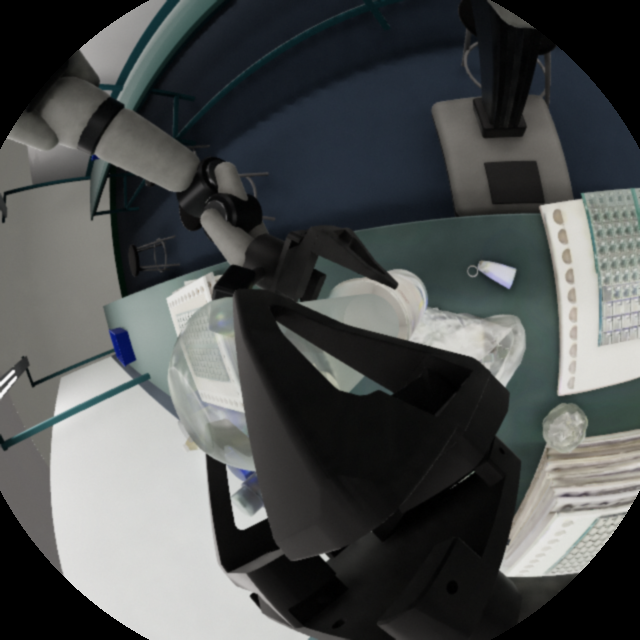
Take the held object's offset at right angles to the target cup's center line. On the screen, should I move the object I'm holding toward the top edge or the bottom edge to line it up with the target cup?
bottom

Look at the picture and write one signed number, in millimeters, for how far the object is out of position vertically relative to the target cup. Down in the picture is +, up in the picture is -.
-7.1 mm

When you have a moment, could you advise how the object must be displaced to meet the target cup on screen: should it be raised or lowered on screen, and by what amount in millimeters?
Lowered, 7.1 mm

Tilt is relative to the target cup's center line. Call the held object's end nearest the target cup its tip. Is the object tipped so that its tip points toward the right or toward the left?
Its tip points toward the right.

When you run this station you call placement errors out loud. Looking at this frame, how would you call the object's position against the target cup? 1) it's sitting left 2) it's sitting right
2

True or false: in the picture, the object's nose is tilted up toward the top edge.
False

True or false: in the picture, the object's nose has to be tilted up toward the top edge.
True

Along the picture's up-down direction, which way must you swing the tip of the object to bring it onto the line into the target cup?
Upward
